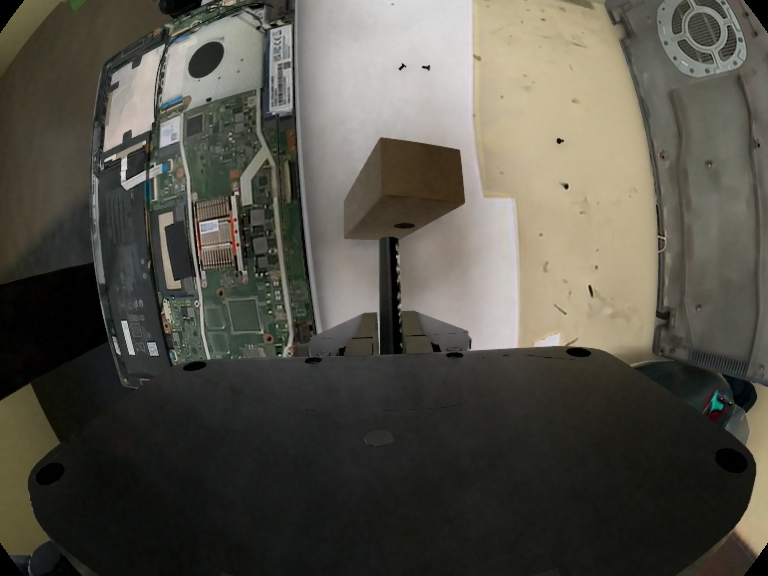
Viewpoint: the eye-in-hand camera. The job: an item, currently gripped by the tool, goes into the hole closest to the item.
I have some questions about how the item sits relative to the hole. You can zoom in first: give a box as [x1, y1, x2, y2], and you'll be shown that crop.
[310, 200, 450, 340]
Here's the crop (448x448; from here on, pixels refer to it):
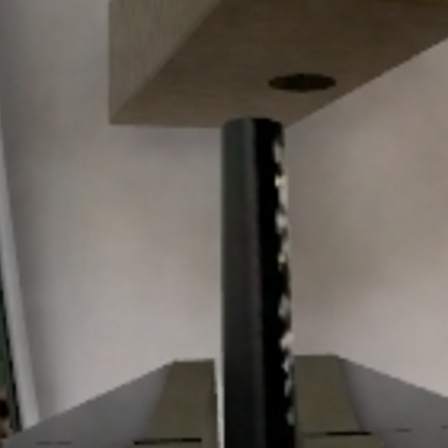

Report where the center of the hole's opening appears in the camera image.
(302, 83)

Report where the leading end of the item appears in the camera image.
(252, 127)

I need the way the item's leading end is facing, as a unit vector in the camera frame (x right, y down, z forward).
[-0.03, -0.99, 0.13]

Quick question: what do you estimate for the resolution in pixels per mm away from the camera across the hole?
1.6

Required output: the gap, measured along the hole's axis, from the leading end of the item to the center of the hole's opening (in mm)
7 mm

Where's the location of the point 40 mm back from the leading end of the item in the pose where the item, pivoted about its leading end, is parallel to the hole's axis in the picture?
(259, 403)

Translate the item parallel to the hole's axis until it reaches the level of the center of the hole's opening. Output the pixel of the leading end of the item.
(251, 81)

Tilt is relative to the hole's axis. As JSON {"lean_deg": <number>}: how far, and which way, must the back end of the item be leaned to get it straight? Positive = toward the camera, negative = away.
{"lean_deg": -5}

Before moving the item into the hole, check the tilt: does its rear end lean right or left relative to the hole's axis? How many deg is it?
0°
